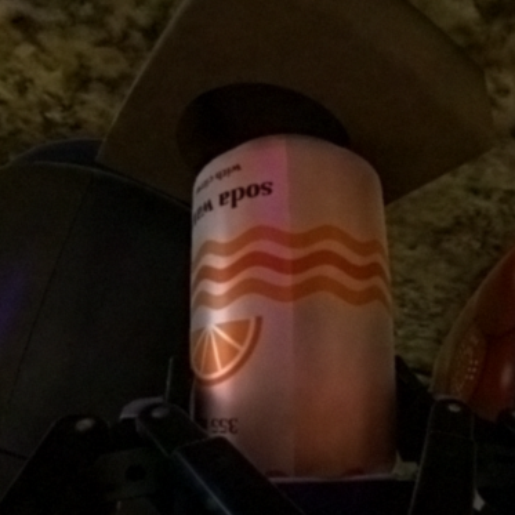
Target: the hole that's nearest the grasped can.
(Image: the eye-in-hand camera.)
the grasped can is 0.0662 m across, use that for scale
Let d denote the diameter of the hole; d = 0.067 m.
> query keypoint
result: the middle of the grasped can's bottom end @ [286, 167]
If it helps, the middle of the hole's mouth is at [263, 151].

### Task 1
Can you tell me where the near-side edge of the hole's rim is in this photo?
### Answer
[275, 85]

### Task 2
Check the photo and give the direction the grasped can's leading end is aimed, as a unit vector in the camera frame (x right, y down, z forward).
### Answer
[0.00, -0.99, 0.11]

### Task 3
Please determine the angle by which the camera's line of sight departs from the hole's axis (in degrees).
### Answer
48°

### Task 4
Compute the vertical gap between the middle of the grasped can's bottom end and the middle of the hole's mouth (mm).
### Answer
7 mm

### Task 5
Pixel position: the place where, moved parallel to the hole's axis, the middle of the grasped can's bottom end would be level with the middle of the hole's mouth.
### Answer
[288, 153]

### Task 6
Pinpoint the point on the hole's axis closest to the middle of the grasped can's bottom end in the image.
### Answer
[260, 165]

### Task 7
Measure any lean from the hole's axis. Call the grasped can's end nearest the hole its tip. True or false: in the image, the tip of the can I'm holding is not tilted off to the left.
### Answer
False

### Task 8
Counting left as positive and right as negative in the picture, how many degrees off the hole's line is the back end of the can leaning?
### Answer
-12°

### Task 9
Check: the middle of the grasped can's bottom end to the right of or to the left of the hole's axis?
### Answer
Right

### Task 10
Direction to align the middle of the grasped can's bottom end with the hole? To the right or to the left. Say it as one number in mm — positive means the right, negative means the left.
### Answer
-9

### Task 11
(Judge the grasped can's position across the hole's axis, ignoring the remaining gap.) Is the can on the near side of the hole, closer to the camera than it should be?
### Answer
Yes

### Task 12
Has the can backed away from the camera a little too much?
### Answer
No

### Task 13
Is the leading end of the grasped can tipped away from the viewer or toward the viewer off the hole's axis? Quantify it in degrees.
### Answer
Toward, 11°

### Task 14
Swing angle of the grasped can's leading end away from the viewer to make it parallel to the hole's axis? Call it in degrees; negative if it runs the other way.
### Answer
11
